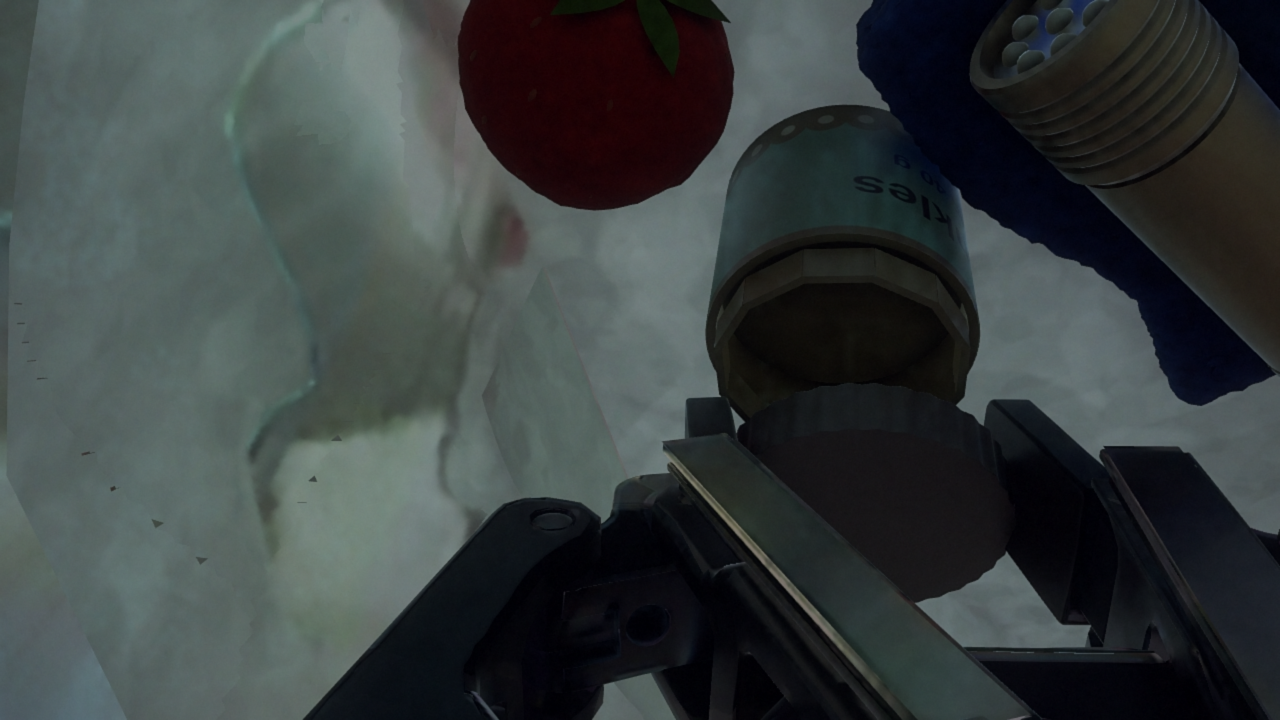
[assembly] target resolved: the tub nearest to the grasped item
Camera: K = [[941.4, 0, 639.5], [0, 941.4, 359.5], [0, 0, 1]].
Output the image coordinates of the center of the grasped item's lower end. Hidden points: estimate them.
(859, 481)
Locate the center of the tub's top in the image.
(838, 373)
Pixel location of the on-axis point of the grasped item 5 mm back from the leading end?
(860, 504)
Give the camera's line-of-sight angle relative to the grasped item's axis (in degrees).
51°
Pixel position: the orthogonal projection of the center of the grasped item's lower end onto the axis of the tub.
(838, 410)
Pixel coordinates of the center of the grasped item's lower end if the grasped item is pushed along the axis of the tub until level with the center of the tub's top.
(859, 444)
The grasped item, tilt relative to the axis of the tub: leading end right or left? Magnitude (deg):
0°
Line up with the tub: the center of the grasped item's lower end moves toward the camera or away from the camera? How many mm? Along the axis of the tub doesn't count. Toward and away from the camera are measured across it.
toward, 17.9 mm
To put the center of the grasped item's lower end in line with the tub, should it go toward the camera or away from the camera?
toward
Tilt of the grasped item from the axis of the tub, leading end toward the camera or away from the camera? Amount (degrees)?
0°
